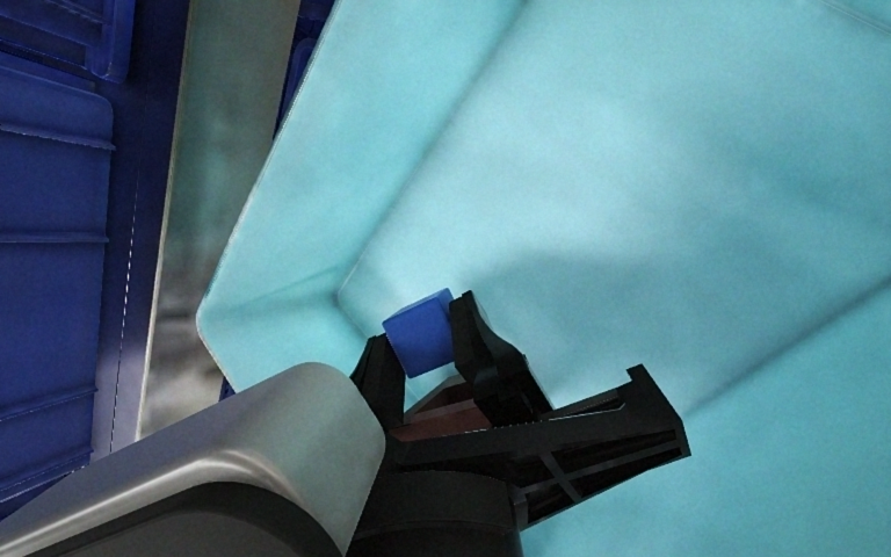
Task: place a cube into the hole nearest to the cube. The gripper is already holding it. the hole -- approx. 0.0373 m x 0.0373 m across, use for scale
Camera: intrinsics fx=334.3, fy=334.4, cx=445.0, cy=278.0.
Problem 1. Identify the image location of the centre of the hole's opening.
[456, 392]

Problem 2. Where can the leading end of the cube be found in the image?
[442, 357]

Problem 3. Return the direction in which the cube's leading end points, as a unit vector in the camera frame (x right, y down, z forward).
[0.43, 0.90, 0.04]

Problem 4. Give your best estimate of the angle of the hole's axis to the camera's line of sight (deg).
78 degrees

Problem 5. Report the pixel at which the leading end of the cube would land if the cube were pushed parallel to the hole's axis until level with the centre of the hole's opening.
[456, 392]

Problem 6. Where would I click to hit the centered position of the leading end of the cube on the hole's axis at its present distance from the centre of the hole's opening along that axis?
[442, 357]

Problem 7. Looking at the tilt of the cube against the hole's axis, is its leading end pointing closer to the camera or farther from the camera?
farther

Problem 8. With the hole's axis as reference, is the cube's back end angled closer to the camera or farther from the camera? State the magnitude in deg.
closer, 8 degrees

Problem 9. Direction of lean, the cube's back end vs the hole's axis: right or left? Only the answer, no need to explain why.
left

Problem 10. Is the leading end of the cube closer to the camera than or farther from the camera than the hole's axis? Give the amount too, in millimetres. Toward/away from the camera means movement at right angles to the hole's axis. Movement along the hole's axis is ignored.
Hard to tell from this view: somewhere between 5.0 mm closer and 8.0 mm farther. I'd look again from closer, or from another side.

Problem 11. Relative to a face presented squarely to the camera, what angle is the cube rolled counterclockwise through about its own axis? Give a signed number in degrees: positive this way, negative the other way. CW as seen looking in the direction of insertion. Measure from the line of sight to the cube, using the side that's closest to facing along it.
-19

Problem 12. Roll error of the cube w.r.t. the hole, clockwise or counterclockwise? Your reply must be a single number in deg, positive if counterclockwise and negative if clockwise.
13

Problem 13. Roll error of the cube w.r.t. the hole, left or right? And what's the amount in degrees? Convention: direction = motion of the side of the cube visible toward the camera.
right, 13 degrees
